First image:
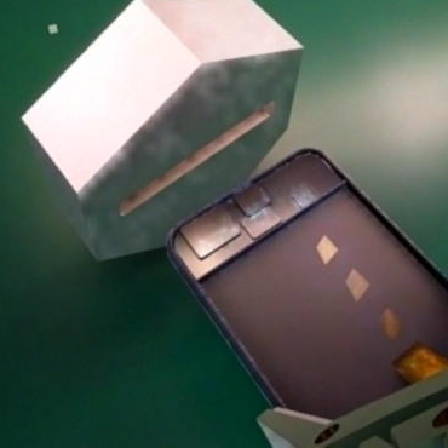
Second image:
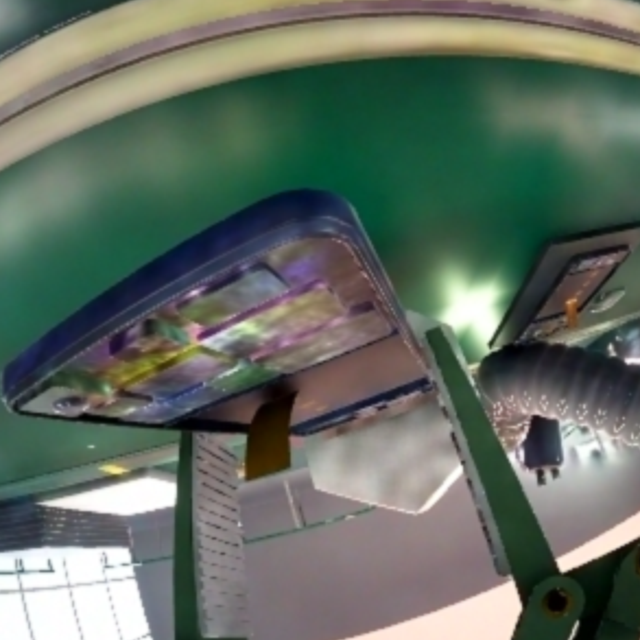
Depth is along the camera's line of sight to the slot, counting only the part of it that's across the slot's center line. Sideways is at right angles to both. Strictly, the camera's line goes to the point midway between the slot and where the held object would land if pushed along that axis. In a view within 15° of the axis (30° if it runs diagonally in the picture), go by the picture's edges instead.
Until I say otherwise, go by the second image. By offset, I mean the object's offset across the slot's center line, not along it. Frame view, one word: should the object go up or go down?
up
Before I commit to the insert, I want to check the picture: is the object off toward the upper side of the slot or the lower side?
It's off toward the lower side in the picture.
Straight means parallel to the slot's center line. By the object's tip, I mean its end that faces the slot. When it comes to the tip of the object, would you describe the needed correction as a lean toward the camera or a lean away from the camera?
Toward
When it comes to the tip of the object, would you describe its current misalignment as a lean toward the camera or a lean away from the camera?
Away
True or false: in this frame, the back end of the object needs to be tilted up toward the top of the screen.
True
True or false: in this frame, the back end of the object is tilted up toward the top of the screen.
False
